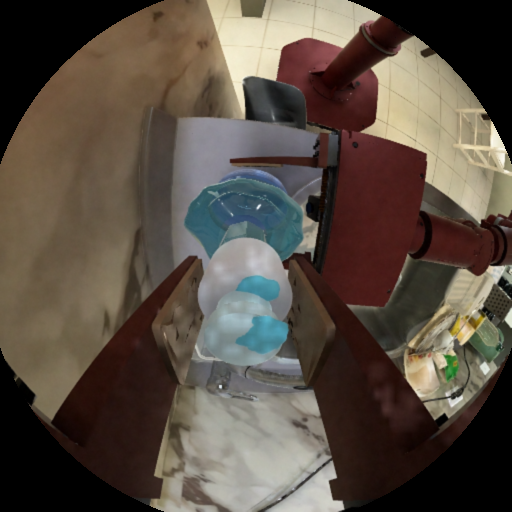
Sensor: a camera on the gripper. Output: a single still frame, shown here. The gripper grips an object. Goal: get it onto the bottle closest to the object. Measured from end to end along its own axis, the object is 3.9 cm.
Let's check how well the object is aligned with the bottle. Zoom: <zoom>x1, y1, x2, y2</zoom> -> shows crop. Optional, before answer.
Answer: <zoom>160, 230, 360, 430</zoom>
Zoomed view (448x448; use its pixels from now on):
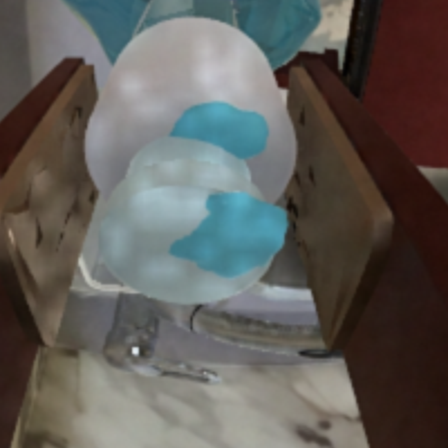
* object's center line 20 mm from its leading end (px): (190, 160)
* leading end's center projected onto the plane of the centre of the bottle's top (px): (195, 67)
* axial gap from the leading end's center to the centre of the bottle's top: 11.9 mm
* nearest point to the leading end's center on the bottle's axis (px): (179, 97)
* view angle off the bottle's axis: 29°
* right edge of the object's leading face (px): (274, 106)
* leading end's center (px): (192, 98)
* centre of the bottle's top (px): (183, 66)
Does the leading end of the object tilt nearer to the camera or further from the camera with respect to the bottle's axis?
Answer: further
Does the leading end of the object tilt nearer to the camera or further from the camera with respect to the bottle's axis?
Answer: further
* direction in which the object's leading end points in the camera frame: [-0.03, -0.36, 0.93]
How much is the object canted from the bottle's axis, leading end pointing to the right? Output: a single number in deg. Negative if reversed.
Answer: -1
